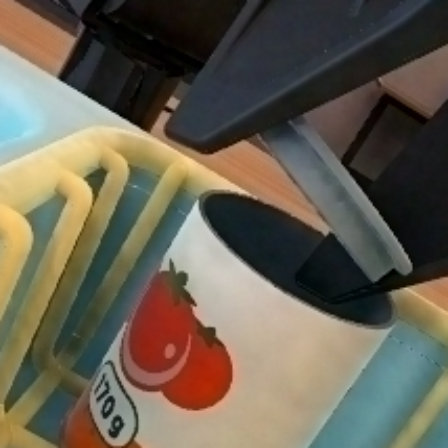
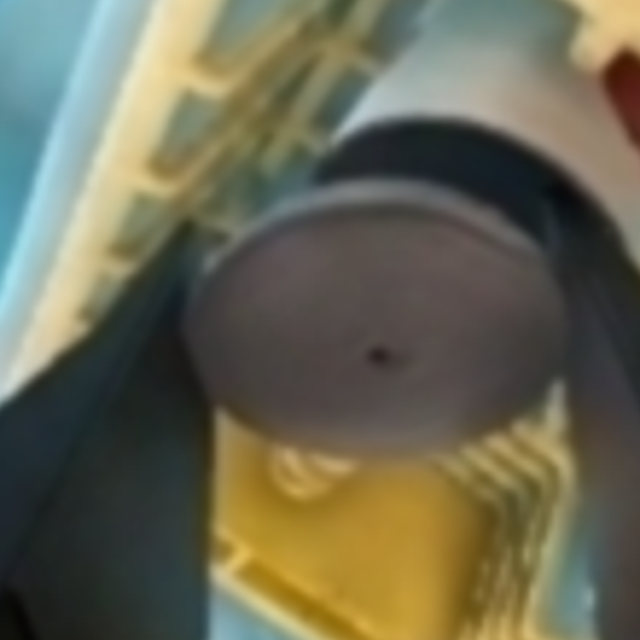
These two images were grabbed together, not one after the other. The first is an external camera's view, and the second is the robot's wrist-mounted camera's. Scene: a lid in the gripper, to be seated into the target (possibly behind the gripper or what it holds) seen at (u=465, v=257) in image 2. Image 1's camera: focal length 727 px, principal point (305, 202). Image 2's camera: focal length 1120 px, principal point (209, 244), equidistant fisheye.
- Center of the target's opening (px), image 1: (299, 255)
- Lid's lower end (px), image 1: (303, 193)
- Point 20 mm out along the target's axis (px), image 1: (355, 169)
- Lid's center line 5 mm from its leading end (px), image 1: (324, 176)
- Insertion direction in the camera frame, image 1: [-0.52, 0.82, 0.23]
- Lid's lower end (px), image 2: (377, 306)
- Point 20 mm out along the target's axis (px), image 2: (406, 370)
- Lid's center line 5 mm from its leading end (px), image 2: (378, 337)
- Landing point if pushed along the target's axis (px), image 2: (413, 244)
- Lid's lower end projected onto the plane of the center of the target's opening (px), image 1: (270, 245)
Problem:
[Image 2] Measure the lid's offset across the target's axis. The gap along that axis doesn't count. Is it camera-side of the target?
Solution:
No.
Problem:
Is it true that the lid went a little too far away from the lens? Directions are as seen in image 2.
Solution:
Yes
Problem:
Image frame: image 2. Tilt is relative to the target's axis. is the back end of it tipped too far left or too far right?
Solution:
right
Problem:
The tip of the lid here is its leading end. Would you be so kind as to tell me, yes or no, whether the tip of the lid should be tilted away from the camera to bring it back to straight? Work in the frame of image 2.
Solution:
No
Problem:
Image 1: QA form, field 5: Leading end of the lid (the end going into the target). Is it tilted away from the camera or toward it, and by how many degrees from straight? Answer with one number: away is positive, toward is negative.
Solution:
-14°
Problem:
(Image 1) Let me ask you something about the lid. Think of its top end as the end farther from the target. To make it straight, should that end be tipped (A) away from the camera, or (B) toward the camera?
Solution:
B
